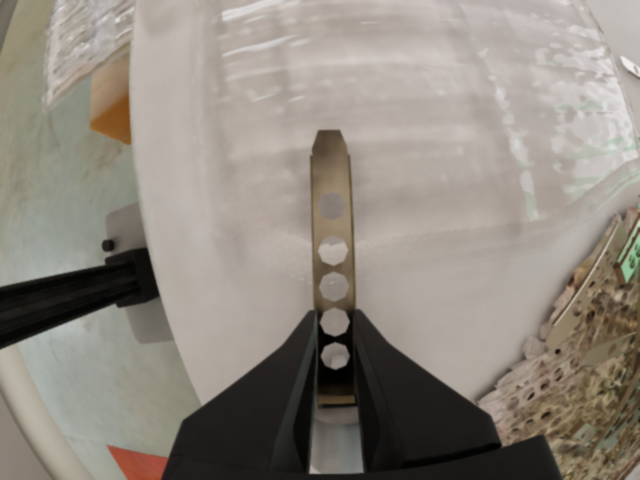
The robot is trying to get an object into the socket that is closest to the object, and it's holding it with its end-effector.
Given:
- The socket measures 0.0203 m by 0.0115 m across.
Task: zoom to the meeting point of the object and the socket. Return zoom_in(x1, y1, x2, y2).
zoom_in(260, 250, 450, 440)
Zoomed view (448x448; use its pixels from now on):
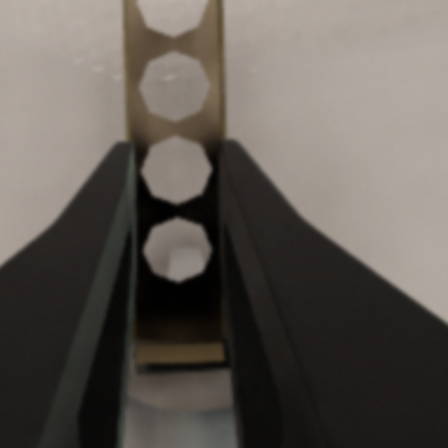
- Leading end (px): (179, 352)
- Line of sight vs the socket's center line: 55°
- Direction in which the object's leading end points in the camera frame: [0.03, 1.00, -0.07]
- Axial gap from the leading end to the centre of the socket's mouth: 3.1 mm
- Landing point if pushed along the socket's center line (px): (180, 365)

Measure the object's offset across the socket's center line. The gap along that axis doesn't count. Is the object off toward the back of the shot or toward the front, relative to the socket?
Toward the front

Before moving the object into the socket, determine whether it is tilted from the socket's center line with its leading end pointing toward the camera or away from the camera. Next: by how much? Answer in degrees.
Toward, 7°

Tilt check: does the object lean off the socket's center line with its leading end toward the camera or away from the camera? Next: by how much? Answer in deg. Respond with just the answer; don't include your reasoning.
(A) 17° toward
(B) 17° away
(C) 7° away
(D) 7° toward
D

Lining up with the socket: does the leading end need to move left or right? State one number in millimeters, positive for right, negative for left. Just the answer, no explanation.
2.9

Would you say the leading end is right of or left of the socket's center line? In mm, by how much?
Left, 2.9 mm
